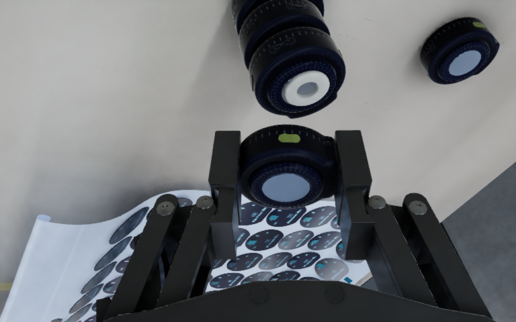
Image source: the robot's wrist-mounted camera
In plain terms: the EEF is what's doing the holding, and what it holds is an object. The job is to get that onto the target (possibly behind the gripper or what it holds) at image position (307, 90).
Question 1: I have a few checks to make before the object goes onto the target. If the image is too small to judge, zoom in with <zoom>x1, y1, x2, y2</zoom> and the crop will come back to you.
<zoom>190, 20, 350, 180</zoom>
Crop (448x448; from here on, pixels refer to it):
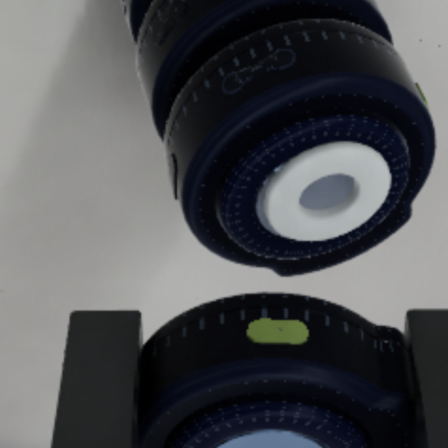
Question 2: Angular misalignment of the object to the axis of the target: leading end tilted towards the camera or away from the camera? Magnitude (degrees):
7 degrees away
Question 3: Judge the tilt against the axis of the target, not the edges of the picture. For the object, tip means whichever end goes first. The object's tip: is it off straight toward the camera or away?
Away, by 7°.
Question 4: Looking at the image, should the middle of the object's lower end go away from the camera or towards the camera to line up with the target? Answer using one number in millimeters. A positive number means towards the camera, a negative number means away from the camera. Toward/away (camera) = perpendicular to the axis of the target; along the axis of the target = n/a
8.2
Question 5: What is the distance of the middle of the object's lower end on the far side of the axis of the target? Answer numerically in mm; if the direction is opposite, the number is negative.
8.2
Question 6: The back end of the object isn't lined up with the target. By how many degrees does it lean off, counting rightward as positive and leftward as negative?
-13°
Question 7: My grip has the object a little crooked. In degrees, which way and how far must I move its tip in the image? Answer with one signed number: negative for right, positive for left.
13°
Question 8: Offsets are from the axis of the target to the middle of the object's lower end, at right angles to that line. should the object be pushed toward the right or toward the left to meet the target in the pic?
toward the right
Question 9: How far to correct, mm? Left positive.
-12.6 mm
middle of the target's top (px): [329, 198]
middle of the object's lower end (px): [274, 381]
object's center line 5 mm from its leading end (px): [275, 417]
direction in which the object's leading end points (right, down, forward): [0.01, -0.78, 0.62]
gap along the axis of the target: 14.4 mm
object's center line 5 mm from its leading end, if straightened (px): [286, 418]
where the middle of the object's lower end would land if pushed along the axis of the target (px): [240, 282]
